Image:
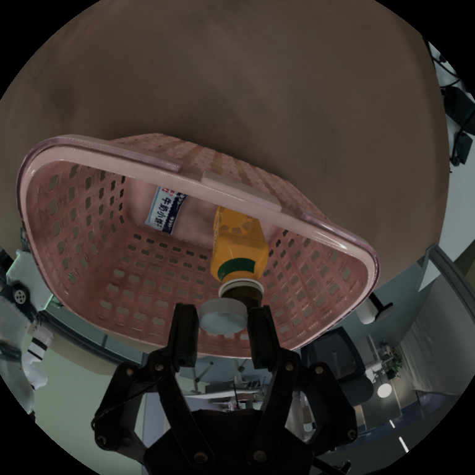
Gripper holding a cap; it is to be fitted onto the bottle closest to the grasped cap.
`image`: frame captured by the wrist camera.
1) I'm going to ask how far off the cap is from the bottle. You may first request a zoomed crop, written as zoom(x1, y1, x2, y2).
zoom(130, 230, 270, 370)
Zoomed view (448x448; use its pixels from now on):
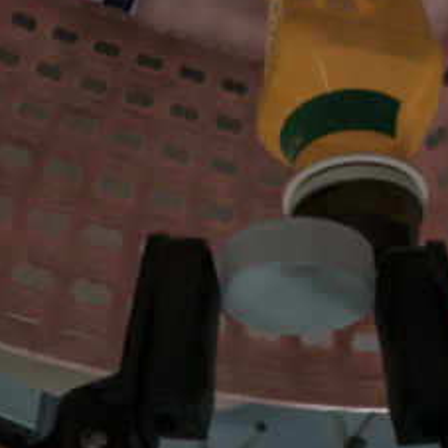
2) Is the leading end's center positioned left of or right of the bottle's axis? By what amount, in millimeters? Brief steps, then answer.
Leading end at (297, 260), bottle at (359, 246)
Gap along the axis ≈ 8.6 mm
Pushed straight on, it lands at (296, 232)
Its miss has a component of 62.3 px left
Scale that way ≈ 3.74 px/mm
Offset = 62.3 / 3.74 = 16.7 mm
Final answer: Left, 16.7 mm
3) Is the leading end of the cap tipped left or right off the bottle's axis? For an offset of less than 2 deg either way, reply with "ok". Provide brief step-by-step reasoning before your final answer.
Leading end at (297, 260)
10 mm back along its center line: (297, 294)
If it were straight, that would be at (297, 294)
The difference has a component of 0.5 px right
At about 4.1 px/mm, that's 0.5 / 4.1 = 0.1 mm
Its rear end leans asin(0.1 / 10) = 1° that way, so its leading end points left
Final answer: ok
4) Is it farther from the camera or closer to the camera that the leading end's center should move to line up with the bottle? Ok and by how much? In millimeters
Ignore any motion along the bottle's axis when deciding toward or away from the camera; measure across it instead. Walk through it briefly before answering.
Leading end at (297, 260), bottle at (359, 246)
Gap along the axis ≈ 8.6 mm
Pushed straight on, it lands at (296, 232)
Its miss has a component of 16.3 px closer to the camera
Scale that way ≈ 2.0 px/mm
Offset = 16.3 / 2.0 = 8.2 mm
Final answer: Farther, 8.2 mm
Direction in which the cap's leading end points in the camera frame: [-0.07, -0.58, 0.81]
